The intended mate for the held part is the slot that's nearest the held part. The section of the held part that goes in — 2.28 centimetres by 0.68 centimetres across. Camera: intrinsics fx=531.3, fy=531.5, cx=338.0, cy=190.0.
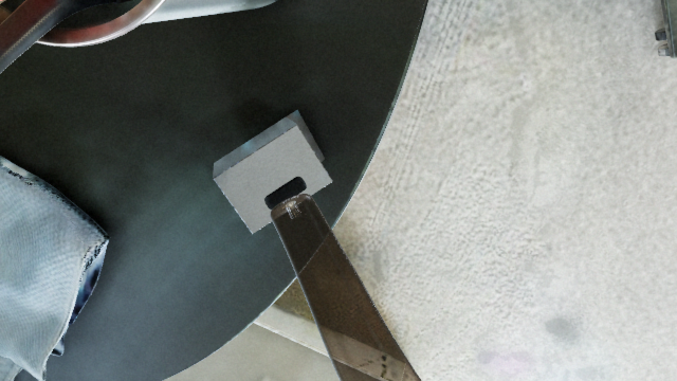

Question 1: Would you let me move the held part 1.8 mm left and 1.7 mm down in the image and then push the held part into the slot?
No. That move goes the wrong way. Tilt the held part's back end 2° left and 5° up in the image, pivoting on its leading end. Turn it 7° counterclockwise, as seen from its back end. Move the held part 1.8 mm right and 1.7 mm down in the image. Then slide it straight in.
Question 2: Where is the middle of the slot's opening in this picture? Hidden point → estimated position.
(285, 193)
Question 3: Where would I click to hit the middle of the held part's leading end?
(289, 203)
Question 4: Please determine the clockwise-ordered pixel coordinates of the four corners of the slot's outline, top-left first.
(262, 198), (300, 174), (308, 187), (271, 212)
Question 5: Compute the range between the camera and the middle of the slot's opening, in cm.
30.0 cm
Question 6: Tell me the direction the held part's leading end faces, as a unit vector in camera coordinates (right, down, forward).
[-0.25, -0.28, 0.93]
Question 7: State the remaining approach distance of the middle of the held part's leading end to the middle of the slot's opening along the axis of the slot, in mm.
Can't tell exactly from nearly end-on: probably 21 to 52 mm. A look from the side would help.
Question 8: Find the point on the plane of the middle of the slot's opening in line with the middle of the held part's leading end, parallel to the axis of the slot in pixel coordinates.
(282, 190)
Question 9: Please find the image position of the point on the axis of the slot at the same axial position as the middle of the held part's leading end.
(292, 206)
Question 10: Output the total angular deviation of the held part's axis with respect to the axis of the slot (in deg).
5°
